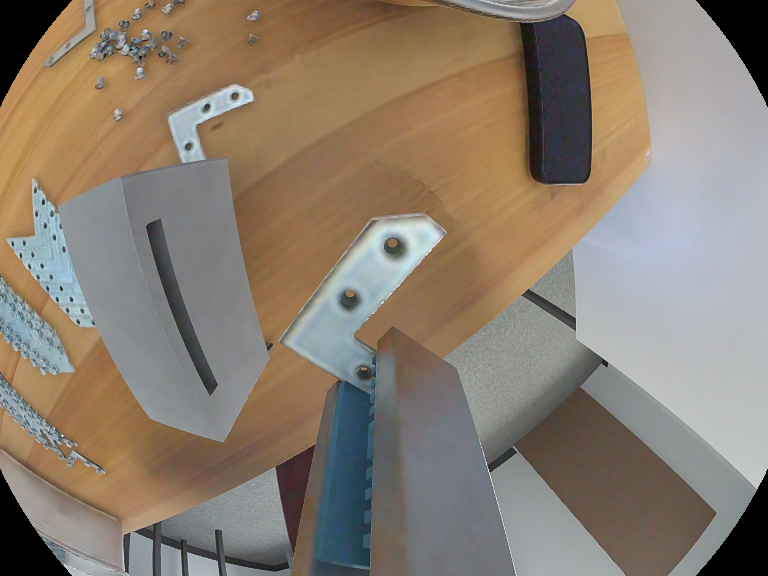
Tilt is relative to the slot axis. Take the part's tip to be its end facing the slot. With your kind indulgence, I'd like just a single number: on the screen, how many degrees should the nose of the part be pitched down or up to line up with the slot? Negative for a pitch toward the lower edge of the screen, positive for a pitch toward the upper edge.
+5°

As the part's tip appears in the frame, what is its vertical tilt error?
Tip tilted down

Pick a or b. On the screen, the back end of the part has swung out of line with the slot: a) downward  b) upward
b

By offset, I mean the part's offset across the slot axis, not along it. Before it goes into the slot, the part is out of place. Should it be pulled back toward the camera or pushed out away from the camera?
Pulled back

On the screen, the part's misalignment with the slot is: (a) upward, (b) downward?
(b) downward
